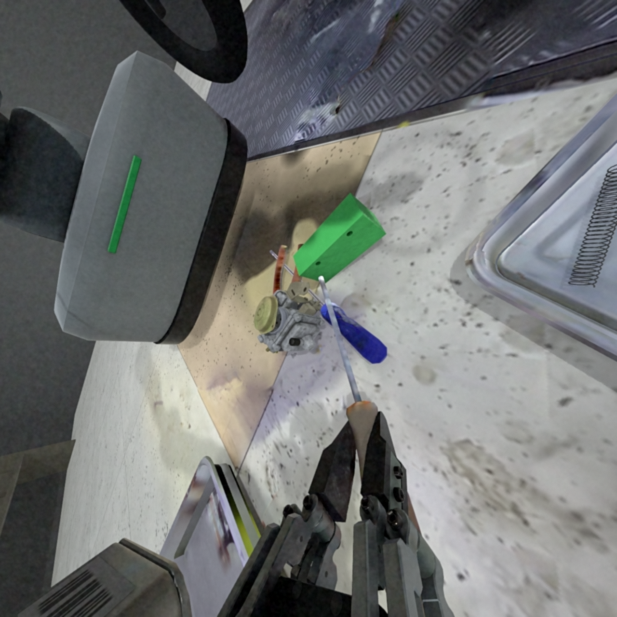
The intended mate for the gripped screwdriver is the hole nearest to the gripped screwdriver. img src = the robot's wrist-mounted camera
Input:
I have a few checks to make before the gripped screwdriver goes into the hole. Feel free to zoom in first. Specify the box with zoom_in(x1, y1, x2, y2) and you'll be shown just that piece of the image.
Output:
zoom_in(270, 210, 370, 310)
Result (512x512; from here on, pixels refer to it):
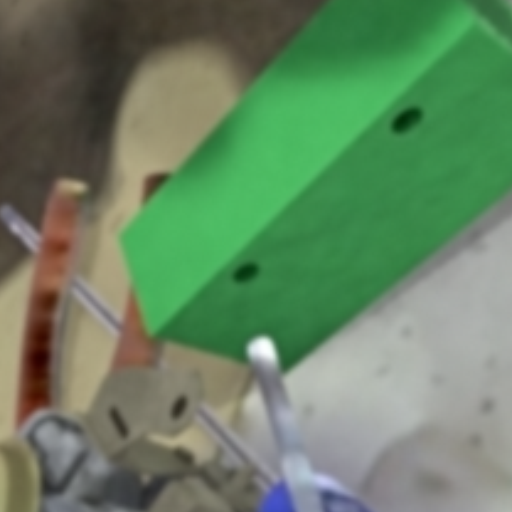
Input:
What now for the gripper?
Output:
Tilt the gripped screwdriver's tail end 4 degrees to the right and 9 degrees away from the viewer, pivoting on its leading end. Move the gripped screwdriver 3 mm to the right and 8 mm away from the viewer. Then guide it straight in.
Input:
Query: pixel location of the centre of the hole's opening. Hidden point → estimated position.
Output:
(246, 273)
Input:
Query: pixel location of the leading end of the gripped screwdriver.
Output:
(259, 344)
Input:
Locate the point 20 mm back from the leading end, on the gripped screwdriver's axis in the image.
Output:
(278, 412)
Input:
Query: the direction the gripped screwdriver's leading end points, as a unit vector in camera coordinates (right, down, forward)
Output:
[-0.17, -0.83, 0.53]
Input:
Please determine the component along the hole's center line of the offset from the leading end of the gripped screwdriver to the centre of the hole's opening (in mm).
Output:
26
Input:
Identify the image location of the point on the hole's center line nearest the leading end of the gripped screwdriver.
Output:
(278, 357)
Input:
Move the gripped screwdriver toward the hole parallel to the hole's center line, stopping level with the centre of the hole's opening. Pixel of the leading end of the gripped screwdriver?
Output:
(227, 257)
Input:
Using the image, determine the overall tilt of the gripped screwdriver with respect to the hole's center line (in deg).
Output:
9
